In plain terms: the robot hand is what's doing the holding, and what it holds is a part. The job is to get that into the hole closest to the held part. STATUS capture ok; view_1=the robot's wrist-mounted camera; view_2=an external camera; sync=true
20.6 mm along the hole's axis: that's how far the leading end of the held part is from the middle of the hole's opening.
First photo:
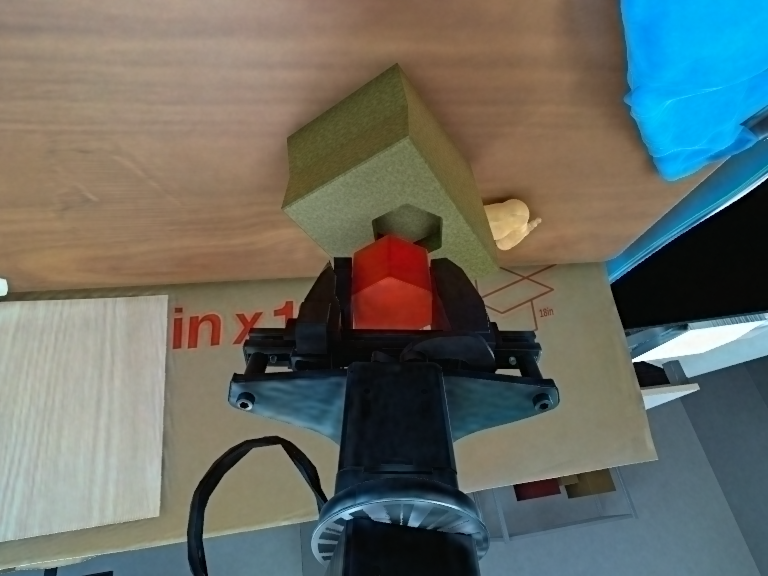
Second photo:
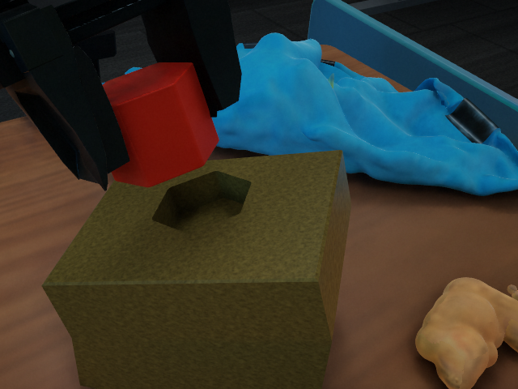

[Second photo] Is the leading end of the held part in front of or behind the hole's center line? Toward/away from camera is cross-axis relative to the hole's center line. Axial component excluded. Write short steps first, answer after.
The second photo: leading end at [167, 160], hole at [202, 200]
The first photo: leading end at [391, 266], hole at [407, 234]
Let g be the gap along the axis, d the offset away from the second photo's camera, and s the offset to the right in the second photo
s ≈ -6.2 mm
In the second photo it looks 15.3 mm out along the axis: 0.84 g + 0.54 d + 0.01 s = 15.3
In the first photo it looks 13.8 mm out along the axis: 0.67 g - 0.64 d + 0.39 s = 13.8
Solving: g = 20.7 mm, d = -3.7 mm
Answer: In front

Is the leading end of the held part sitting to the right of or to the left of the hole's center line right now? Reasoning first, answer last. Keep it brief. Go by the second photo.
Leading end at [167, 160], hole at [202, 200]
Gap along the axis ≈ 20.6 mm
Pushed straight in, it lands at [186, 212]
Its miss has a component of 18.5 px to the left
Scale that way ≈ 2.99 px/mm
Offset = 18.5 / 2.99 = 6.2 mm
Answer: Left

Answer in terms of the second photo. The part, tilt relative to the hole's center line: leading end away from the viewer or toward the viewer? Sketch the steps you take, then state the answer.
Leading end at [167, 160]
20 mm back along its center line: [144, 102]
If it were straight, that would be at [147, 104]
The difference has a component of 2.8 px away from the viewer
At about 1.29 px/mm, that's 2.8 / 1.29 = 2.2 mm
Its rear end leans asin(2.2 / 20) = 6° that way, so its leading end points toward the viewer
Answer: Toward

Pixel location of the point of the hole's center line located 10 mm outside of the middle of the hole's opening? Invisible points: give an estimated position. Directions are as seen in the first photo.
[407, 249]

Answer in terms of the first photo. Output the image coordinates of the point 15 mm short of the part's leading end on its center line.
[391, 290]

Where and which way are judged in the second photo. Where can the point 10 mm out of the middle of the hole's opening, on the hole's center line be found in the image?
[193, 176]

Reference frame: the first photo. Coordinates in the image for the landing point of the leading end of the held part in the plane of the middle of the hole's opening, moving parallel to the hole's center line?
[391, 234]
